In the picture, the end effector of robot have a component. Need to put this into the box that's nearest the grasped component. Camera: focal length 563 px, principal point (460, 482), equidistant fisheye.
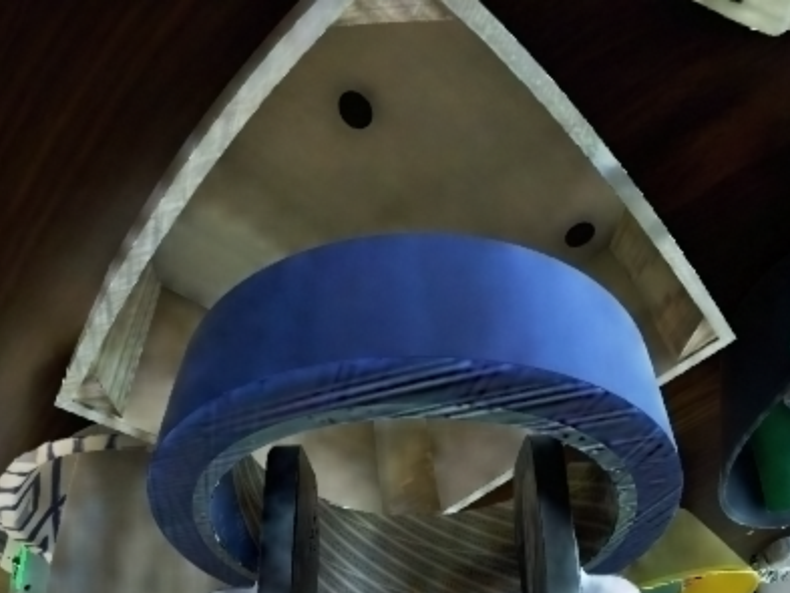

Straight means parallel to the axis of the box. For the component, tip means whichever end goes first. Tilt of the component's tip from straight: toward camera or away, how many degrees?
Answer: Toward, 2°

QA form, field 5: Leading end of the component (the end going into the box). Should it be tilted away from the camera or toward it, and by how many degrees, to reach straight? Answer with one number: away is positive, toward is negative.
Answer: 2°

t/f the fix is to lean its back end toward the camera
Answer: true

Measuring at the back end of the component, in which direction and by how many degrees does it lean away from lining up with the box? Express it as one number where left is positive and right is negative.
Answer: +7°

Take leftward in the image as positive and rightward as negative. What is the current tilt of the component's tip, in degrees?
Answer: -7°

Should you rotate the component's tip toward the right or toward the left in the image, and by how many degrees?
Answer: Toward the left, 7°

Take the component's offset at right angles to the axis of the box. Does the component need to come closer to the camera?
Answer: No.

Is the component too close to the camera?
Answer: Yes.
